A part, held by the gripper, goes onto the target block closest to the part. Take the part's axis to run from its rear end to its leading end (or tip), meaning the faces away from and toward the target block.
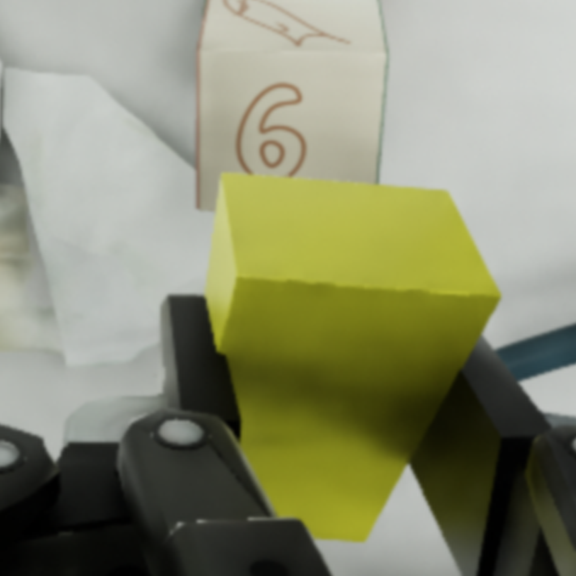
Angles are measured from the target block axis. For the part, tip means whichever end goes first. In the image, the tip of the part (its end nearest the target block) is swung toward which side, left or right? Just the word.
left

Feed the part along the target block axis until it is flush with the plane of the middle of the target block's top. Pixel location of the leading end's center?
[299, 227]

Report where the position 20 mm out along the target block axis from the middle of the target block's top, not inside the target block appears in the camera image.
[286, 193]

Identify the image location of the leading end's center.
[299, 371]

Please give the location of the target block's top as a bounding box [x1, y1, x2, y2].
[193, 49, 391, 219]

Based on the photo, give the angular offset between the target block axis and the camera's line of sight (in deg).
25.3°

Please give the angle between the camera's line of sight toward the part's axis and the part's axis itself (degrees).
36.1°

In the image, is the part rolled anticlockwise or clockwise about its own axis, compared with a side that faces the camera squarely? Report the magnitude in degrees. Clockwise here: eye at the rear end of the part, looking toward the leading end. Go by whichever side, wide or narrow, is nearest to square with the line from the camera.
Clockwise, 18.1°

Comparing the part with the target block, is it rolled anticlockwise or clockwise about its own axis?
Clockwise

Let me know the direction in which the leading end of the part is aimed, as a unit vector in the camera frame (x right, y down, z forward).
[0.01, -0.47, 0.89]

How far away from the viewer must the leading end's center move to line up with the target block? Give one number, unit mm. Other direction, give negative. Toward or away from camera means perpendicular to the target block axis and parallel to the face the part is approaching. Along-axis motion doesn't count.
-17.2

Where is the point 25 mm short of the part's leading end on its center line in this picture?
[322, 489]

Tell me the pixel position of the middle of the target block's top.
[288, 136]

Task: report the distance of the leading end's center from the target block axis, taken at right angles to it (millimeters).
17.3 mm
